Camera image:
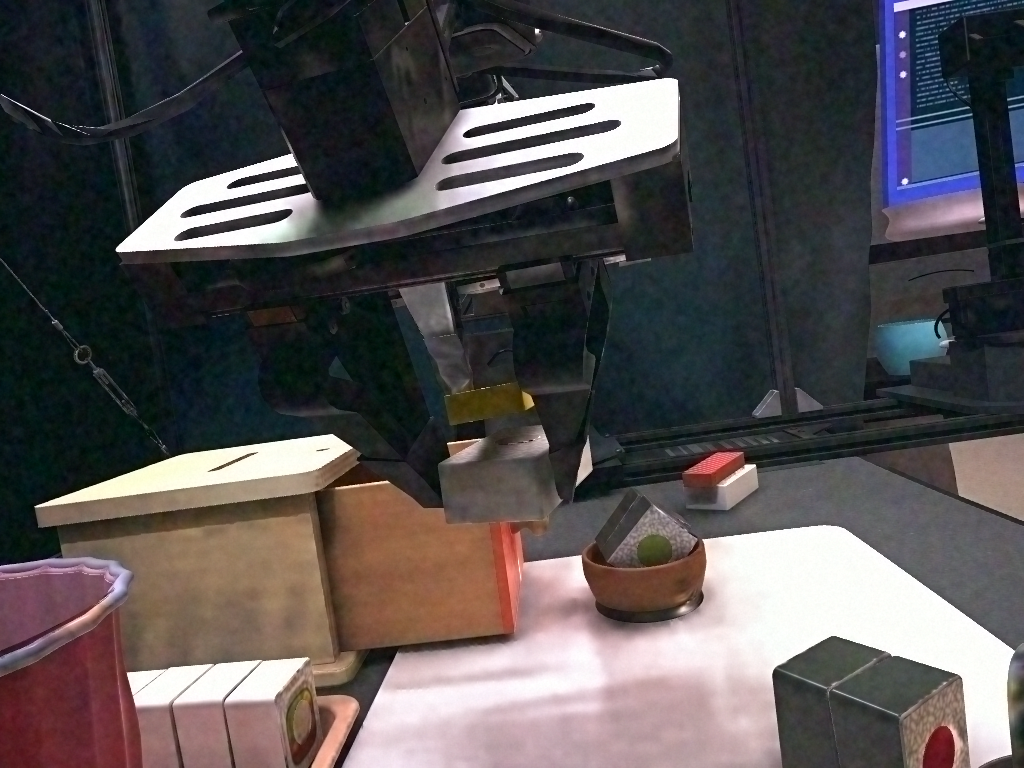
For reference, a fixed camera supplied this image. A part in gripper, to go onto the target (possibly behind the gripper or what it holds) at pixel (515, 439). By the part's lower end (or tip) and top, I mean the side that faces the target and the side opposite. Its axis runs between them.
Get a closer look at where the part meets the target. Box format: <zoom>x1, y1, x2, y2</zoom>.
<zoom>320, 270, 620, 570</zoom>
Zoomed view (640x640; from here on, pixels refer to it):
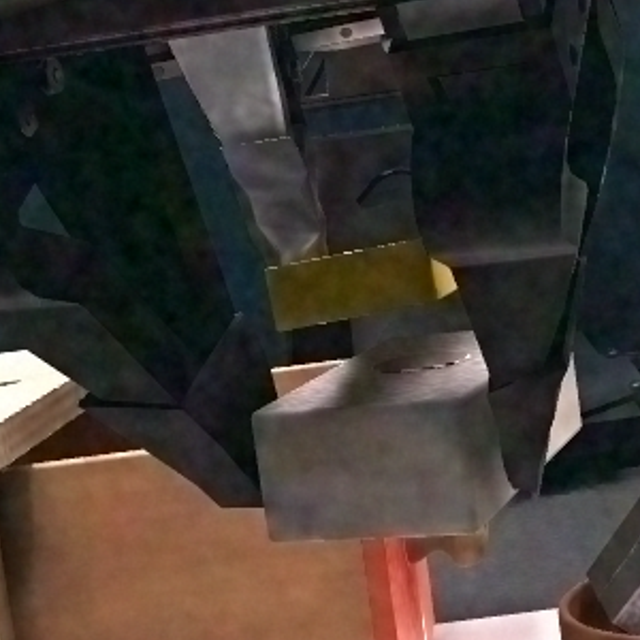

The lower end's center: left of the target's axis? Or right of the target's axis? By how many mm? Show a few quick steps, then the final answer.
Lower end at [388, 304], target at [417, 360]
Gap along the axis ≈ 10.3 mm
Pushed straight on, it lands at [397, 363]
Its miss has a component of 20.7 px left
Scale that way ≈ 5.77 px/mm
Offset = 20.7 / 5.77 = 3.6 mm
Answer: 3.6 mm left

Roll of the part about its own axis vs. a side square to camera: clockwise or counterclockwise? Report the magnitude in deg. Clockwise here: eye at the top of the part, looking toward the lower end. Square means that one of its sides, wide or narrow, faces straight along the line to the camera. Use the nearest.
8° clockwise

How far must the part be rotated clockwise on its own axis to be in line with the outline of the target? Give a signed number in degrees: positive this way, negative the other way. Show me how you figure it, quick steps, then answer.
Across its lower end, its midline runs from [318, 318] to [459, 290]
Matched to the target, that would run from [323, 316] to [456, 292]
So it's rolled about 13° counterclockwise
Answer: 13

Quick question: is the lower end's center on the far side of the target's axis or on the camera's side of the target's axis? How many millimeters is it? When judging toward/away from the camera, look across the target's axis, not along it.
Can't tell exactly from this view: probably between 4.0 mm to the camera's side and 7.0 mm to the far side. I'd look again from closer, or from another side.

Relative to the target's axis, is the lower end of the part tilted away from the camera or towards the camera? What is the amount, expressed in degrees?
5° towards

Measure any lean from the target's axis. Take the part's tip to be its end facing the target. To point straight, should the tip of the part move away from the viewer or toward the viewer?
away

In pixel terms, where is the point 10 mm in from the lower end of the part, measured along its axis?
[377, 247]

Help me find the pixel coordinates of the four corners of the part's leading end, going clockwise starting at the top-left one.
[276, 335], [351, 305], [475, 281], [438, 303]

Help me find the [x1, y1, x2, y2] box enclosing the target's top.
[232, 317, 569, 413]

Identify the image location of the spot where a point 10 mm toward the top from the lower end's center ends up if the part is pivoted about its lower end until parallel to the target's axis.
[380, 247]
